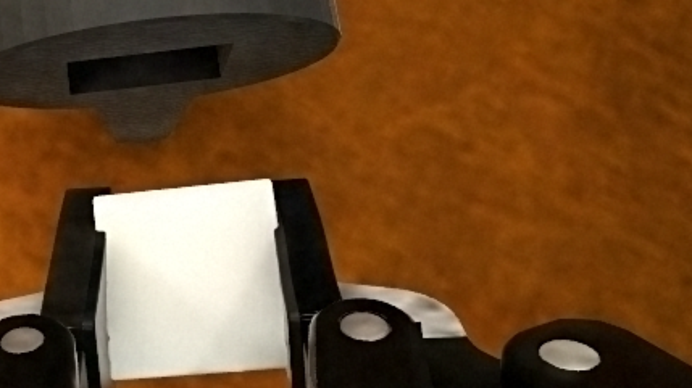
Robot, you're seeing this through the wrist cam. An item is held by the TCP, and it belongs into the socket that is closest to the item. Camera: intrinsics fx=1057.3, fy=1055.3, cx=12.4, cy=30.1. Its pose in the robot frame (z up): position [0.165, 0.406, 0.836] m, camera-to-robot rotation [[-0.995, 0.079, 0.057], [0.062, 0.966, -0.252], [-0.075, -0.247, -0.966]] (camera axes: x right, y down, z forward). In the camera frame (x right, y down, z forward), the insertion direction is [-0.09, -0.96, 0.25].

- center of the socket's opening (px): (145, 70)
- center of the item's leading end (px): (184, 195)
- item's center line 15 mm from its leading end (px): (197, 300)
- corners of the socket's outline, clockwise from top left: (59, 63), (234, 42), (220, 77), (70, 94)
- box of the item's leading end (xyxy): [91, 177, 271, 210]
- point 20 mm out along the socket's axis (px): (162, 200)
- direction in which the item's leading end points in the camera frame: [-0.08, -0.96, 0.26]
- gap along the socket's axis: 19.9 mm
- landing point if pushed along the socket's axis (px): (167, 64)
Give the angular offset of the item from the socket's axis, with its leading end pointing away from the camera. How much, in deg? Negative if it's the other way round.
1
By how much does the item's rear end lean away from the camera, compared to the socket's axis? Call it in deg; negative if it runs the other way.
-1
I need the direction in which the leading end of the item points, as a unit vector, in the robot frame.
[0.02, -1.00, -0.01]
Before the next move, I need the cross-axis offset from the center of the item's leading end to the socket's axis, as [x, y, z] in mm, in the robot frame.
[3.1, 0.1, -3.1]
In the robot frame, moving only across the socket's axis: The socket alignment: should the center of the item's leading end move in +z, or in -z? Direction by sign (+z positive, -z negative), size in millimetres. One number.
-3.1
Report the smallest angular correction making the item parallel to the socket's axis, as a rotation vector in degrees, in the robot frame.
[-1, 0, 1]
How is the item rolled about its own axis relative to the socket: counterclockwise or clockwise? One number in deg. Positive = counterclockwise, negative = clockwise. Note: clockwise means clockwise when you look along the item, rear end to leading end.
5
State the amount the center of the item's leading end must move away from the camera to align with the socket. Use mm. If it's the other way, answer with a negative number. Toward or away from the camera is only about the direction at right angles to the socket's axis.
2.9
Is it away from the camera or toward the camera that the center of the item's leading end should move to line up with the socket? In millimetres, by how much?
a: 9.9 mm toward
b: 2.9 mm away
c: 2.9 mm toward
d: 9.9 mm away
b
